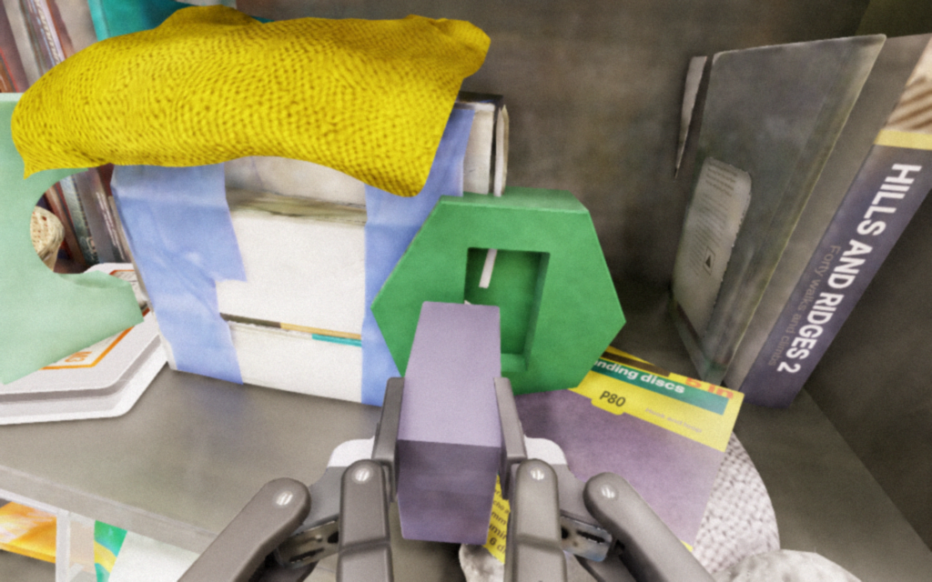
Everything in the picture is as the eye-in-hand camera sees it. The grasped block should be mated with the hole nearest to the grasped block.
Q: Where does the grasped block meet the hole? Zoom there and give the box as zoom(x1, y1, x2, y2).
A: zoom(240, 150, 650, 560)
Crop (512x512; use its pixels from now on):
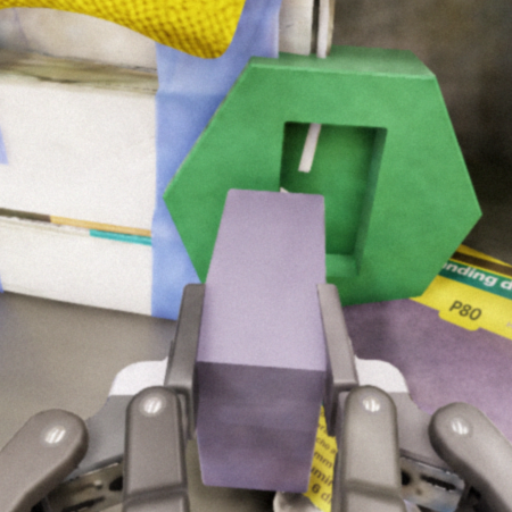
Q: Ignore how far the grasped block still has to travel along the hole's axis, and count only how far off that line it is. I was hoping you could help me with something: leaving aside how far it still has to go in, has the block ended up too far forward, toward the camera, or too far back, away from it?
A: back
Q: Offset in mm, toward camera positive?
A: -13 mm
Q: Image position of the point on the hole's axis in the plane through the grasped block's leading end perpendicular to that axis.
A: (328, 230)
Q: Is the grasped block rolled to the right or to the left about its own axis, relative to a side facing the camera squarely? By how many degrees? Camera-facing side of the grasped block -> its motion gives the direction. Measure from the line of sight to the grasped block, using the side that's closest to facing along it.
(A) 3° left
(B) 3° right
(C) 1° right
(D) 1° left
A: A
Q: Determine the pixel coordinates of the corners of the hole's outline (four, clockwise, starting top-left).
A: (284, 121), (388, 127), (358, 277), (271, 273)
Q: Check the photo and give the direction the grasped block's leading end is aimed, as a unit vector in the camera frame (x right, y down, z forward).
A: [0.06, -0.58, 0.81]
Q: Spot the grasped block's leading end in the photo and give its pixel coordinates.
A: (273, 260)
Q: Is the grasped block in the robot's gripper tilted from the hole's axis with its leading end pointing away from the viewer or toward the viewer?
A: Toward
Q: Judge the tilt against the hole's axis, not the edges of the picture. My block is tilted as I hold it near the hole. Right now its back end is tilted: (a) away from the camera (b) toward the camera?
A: a
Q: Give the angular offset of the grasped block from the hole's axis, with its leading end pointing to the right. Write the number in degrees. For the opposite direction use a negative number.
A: 5
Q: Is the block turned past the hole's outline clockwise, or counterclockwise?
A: counterclockwise
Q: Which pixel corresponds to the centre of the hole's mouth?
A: (324, 206)
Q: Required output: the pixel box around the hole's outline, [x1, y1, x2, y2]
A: [271, 121, 388, 277]
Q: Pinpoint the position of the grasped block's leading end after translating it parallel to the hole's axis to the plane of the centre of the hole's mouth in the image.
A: (273, 235)
